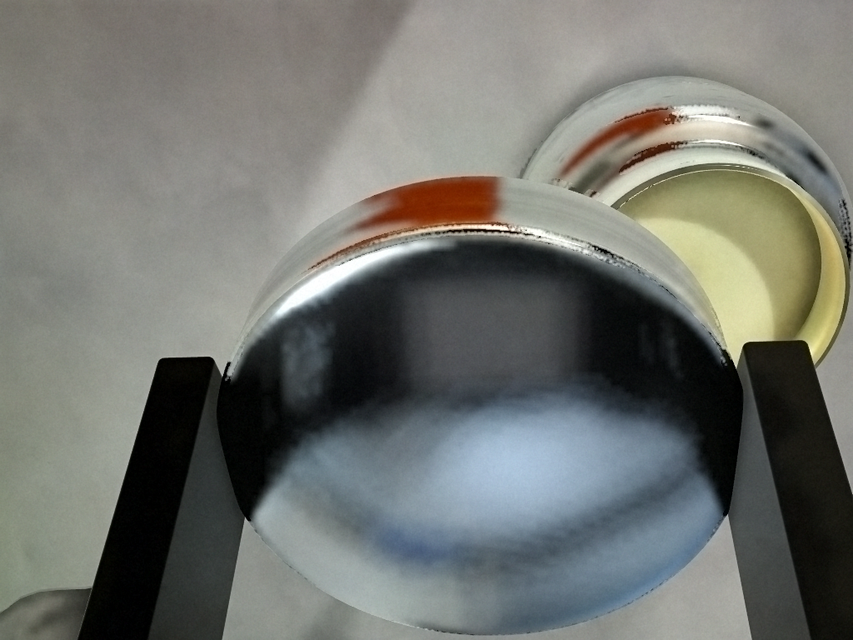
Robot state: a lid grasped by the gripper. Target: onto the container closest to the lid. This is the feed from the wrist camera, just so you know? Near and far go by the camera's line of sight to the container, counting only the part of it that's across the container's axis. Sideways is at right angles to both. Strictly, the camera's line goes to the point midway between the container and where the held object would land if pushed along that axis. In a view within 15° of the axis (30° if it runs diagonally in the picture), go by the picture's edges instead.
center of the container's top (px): (705, 301)
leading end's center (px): (478, 399)
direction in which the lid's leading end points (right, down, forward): [0.07, -0.53, 0.84]
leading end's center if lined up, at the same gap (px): (829, 498)
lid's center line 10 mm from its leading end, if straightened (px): (476, 437)
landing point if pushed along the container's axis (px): (485, 238)

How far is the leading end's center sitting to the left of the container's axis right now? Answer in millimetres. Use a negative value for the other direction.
39.1

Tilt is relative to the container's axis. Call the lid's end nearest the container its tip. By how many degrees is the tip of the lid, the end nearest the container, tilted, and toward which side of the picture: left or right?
3° to the right

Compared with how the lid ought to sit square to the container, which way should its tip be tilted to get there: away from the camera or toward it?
Away from the camera

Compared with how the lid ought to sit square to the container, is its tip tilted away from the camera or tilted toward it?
Toward it

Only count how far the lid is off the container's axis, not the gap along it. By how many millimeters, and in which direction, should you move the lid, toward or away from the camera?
28.7 mm away from the camera
